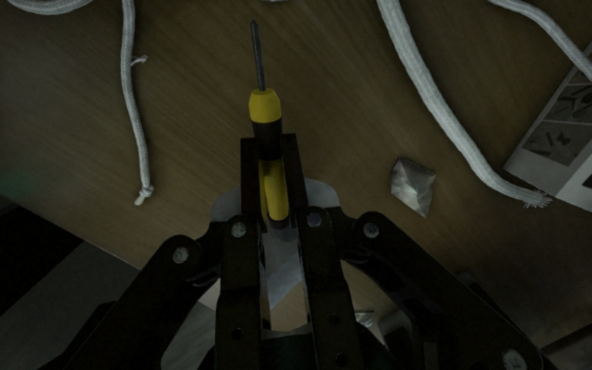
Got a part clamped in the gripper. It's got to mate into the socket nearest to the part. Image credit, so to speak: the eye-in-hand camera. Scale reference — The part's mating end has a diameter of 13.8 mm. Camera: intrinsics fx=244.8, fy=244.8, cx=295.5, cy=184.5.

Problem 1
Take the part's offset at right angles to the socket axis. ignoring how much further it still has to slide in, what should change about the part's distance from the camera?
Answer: make it closer
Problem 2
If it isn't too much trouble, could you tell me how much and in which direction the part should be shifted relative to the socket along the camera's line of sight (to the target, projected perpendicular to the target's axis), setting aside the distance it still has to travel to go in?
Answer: 2.2 mm toward the camera
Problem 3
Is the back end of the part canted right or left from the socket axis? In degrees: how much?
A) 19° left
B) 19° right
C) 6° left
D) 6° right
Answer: D
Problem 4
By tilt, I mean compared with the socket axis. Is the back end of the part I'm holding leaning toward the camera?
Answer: No.
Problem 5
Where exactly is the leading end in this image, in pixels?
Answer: [280, 224]
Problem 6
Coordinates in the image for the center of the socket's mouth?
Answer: [288, 230]
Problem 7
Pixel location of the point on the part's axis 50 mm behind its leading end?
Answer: [271, 153]
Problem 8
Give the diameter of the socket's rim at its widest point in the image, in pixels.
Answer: 24 px
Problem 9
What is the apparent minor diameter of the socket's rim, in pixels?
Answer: 21 px
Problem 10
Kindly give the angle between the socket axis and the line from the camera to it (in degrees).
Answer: 29°
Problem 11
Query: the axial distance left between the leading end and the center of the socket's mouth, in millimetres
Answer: 7.2 mm
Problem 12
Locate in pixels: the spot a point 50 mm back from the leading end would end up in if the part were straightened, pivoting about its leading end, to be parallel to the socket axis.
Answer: [263, 169]
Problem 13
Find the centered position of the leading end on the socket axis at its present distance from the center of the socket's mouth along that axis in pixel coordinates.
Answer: [286, 225]
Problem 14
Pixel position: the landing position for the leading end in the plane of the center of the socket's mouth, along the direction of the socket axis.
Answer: [281, 229]
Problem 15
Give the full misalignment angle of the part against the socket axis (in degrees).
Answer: 13°
